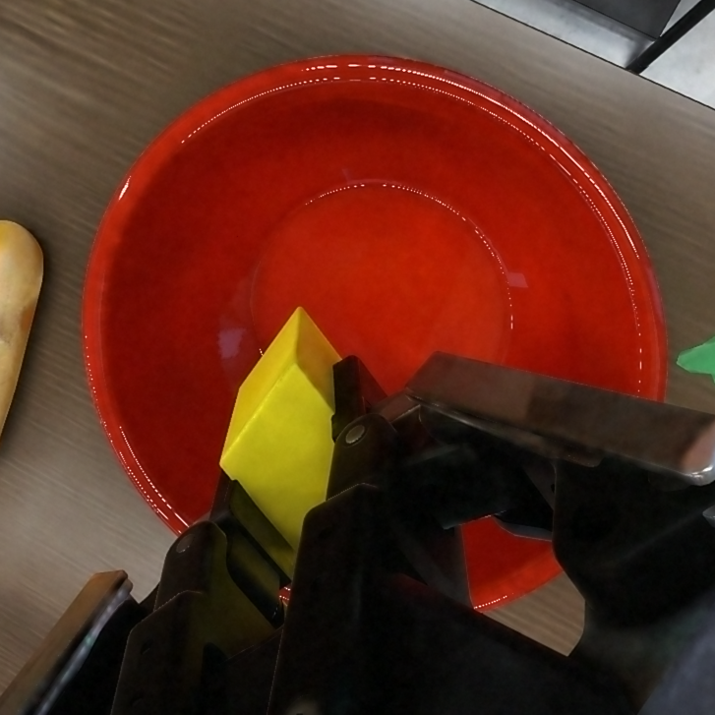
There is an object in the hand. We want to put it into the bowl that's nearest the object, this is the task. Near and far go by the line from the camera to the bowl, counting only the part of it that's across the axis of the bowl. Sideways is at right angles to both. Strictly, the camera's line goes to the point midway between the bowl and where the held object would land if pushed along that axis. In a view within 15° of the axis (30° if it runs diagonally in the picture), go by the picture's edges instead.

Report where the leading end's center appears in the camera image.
[313, 403]
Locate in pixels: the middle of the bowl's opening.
[347, 362]
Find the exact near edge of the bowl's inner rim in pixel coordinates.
[492, 119]
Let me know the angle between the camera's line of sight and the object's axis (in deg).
27
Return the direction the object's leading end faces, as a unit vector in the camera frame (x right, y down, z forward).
[-0.01, -0.24, 0.97]
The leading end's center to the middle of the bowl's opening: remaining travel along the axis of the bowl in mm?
7 mm
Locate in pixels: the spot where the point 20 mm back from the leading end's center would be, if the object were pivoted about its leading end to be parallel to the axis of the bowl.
[293, 435]
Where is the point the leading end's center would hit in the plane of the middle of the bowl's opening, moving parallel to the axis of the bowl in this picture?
[319, 393]
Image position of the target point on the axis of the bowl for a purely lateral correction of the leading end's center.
[342, 370]
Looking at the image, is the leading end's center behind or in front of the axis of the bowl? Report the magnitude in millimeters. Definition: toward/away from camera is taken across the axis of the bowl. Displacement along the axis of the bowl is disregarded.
12 mm behind
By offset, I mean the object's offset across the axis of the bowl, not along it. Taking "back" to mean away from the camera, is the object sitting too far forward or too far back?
too far back
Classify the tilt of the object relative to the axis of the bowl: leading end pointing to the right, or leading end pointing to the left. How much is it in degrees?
13° left
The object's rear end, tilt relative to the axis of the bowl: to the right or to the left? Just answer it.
right
